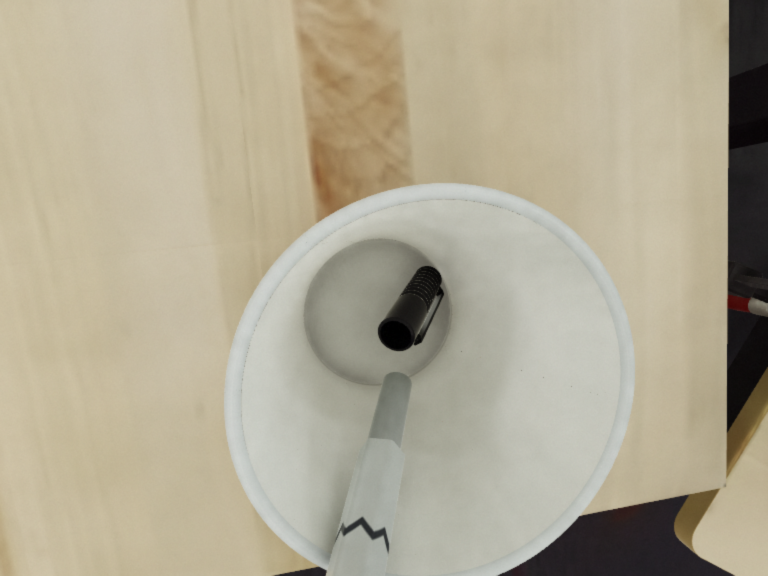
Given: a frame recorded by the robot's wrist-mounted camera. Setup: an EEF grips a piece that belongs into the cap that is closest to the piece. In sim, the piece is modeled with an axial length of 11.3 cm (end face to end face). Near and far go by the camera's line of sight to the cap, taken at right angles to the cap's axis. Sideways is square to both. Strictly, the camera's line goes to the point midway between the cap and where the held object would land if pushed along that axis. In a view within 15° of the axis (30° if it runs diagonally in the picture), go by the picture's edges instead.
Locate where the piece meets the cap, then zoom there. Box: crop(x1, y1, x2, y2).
crop(330, 270, 510, 450)
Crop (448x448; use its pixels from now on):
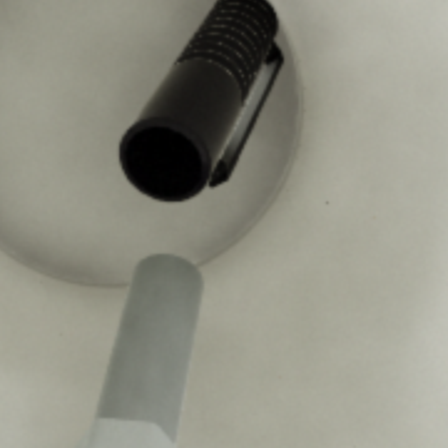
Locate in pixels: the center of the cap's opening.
(163, 162)
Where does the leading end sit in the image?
(167, 282)
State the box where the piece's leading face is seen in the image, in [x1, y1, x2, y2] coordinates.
[131, 253, 204, 311]
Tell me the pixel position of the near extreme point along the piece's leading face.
(181, 257)
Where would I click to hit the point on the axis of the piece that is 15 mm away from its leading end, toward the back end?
(147, 372)
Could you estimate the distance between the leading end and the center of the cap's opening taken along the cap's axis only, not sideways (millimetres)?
12.5 mm
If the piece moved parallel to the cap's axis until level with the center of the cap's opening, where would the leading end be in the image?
(194, 226)
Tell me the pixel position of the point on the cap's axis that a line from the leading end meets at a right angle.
(133, 214)
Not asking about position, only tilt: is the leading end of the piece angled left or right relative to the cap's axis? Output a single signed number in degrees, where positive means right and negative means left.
-8.9
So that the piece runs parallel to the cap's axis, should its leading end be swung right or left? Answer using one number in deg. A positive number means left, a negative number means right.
-8.9
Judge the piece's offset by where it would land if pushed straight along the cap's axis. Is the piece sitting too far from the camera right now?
Yes
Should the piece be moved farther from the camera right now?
No
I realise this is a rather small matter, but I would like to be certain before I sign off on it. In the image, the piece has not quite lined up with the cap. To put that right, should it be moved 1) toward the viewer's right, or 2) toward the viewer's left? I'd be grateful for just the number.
2
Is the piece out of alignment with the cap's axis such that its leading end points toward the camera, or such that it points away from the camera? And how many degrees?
0.0°
